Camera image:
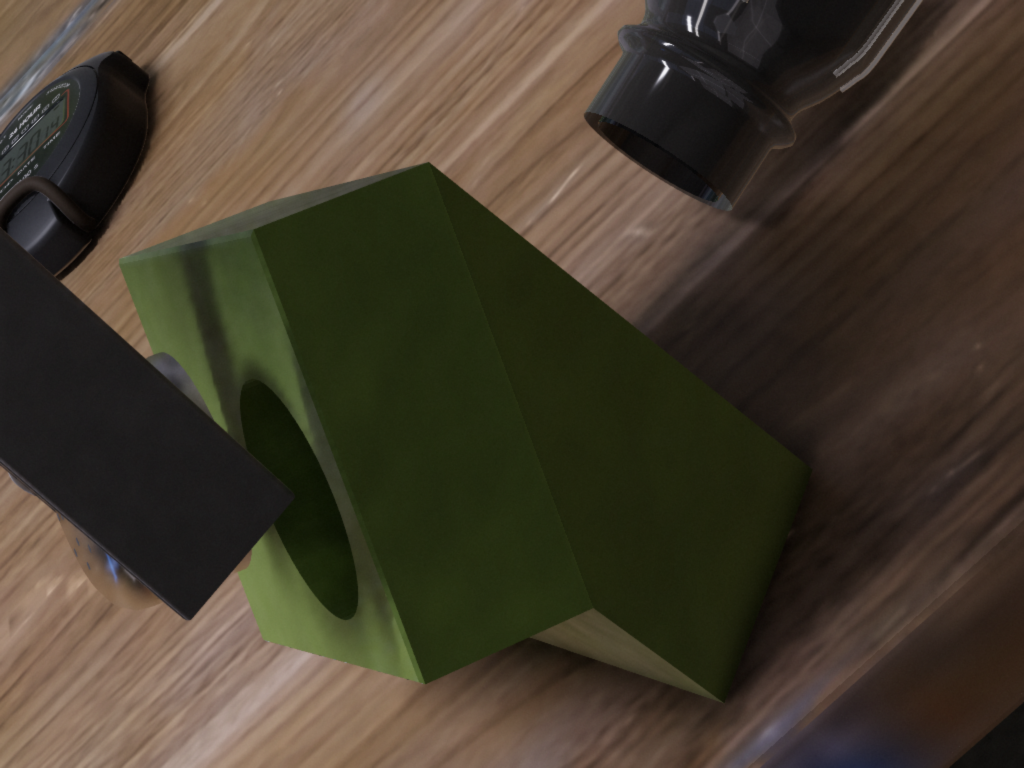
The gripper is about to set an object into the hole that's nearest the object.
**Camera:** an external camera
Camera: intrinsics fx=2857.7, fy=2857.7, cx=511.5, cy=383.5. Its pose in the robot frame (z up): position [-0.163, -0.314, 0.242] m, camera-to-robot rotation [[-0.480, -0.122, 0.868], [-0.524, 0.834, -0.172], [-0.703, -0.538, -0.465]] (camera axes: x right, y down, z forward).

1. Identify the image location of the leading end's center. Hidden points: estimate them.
[201, 461]

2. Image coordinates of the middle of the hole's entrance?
[297, 499]

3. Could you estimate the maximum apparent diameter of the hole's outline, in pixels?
260

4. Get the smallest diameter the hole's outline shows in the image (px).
66

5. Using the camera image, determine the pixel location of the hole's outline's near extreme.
[330, 488]

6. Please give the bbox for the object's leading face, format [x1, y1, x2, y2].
[153, 352, 252, 569]

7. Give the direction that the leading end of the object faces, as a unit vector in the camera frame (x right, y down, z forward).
[0.87, -0.35, 0.33]

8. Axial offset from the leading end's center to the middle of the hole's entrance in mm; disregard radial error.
11.4 mm

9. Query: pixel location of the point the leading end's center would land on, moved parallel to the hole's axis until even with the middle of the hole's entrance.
[272, 431]

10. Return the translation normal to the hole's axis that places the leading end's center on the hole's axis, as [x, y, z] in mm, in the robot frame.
[-1.3, 6.2, -8.7]

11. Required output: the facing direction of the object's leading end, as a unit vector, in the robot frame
[-0.09, -0.81, -0.58]

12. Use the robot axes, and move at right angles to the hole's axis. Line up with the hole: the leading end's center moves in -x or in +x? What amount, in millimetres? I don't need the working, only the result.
1.3 mm -x

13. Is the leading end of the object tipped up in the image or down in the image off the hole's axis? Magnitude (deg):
1° down

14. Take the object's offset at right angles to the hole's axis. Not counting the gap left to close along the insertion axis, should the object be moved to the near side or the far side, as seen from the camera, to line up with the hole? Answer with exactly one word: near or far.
far

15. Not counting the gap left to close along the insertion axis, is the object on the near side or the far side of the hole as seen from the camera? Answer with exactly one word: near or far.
near

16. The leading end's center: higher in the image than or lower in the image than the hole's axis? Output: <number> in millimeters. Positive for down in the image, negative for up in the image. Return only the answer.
-10.6
